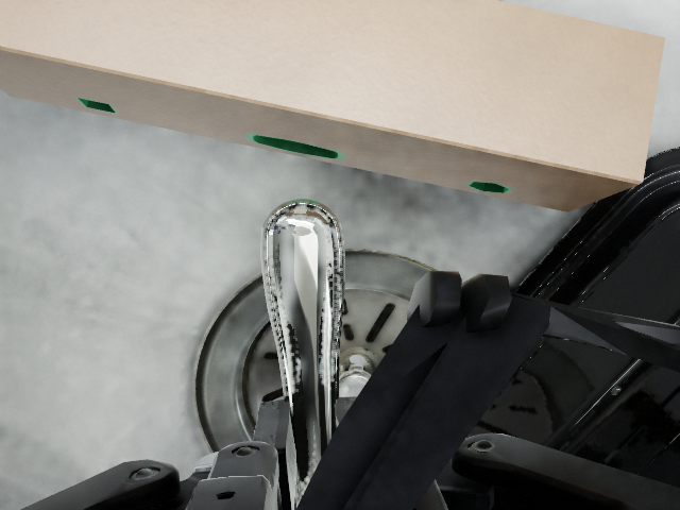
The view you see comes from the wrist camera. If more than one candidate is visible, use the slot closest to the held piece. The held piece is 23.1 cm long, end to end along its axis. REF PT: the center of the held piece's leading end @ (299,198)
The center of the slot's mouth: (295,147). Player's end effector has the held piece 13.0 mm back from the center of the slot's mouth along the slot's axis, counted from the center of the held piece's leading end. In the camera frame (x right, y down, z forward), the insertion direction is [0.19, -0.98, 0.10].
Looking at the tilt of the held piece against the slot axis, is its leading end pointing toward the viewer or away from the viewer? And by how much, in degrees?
9° toward

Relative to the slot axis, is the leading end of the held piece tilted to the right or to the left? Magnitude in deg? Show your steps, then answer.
Leading end at (299,198)
50 mm back along its center line: (311,397)
If it were straight, that would be at (258,401)
The difference has a component of 52.6 px to the right
At about 4.08 px/mm, that's 52.6 / 4.08 = 12.9 mm
Its back end leans asin(12.9 / 50) = 15° that way, so its leading end points to the left
Final answer: 15° left
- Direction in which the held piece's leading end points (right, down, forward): [-0.05, -1.00, -0.08]
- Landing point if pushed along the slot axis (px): (310,147)
